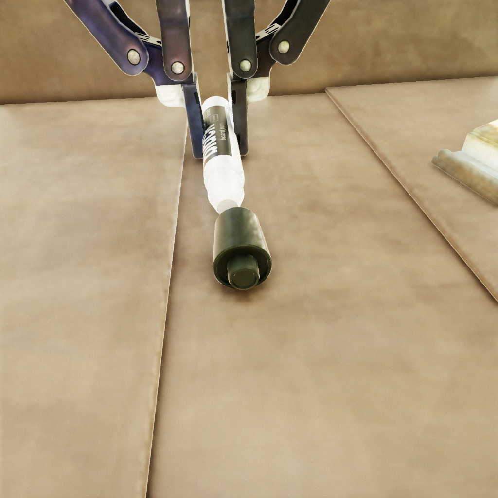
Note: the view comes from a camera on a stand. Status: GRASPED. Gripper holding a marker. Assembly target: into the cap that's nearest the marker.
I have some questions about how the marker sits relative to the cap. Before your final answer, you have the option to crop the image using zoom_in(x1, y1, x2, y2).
zoom_in(170, 150, 310, 290)
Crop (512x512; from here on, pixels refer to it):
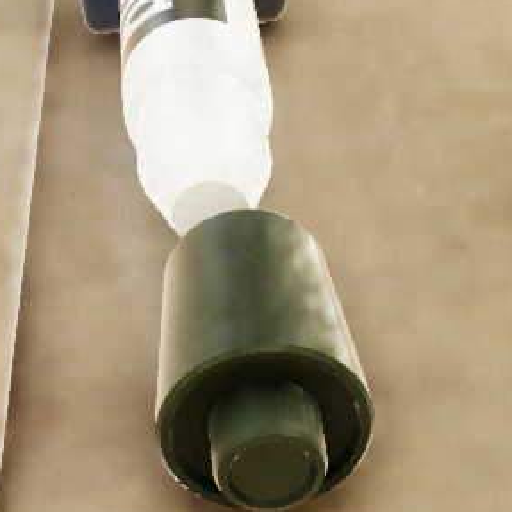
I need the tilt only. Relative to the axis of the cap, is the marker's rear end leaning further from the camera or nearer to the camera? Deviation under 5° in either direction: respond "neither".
neither
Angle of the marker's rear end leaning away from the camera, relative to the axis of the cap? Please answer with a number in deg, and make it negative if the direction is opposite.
0
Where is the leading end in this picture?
(210, 215)
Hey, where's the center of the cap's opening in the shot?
(245, 275)
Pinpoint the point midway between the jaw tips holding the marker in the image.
(185, 4)
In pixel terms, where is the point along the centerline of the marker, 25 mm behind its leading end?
(197, 100)
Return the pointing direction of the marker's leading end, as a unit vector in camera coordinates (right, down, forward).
[0.11, 0.62, -0.78]
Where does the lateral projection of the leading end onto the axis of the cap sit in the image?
(236, 210)
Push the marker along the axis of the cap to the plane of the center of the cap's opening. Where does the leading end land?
(217, 280)
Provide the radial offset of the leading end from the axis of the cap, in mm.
2.7
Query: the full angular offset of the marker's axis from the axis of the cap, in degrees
1
